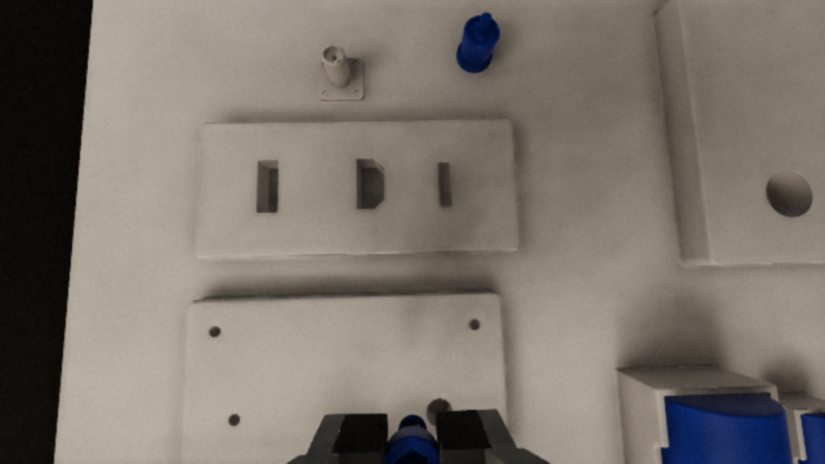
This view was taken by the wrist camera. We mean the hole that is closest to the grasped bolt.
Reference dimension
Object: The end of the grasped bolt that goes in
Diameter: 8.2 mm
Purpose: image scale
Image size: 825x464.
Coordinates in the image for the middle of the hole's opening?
[439, 412]

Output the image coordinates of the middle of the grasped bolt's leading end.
[412, 429]

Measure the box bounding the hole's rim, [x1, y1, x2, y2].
[426, 399, 452, 426]

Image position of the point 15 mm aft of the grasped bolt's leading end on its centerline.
[412, 448]

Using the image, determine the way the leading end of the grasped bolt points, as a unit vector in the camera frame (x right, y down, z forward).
[0.00, 0.27, 0.96]

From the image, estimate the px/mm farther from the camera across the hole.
3.1

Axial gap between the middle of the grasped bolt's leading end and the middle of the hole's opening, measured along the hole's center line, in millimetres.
17.6 mm

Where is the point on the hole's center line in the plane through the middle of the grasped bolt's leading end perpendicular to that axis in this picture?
[445, 439]

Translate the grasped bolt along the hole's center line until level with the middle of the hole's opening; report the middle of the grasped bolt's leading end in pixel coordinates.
[411, 404]

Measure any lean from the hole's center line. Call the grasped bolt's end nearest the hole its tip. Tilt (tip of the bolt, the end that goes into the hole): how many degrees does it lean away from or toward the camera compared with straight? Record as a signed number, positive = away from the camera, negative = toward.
9°

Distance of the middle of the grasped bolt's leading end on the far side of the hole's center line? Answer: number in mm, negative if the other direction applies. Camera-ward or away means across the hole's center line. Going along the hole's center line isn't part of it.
-4.0

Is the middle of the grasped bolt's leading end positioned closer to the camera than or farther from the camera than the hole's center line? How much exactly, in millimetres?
4.0 mm closer
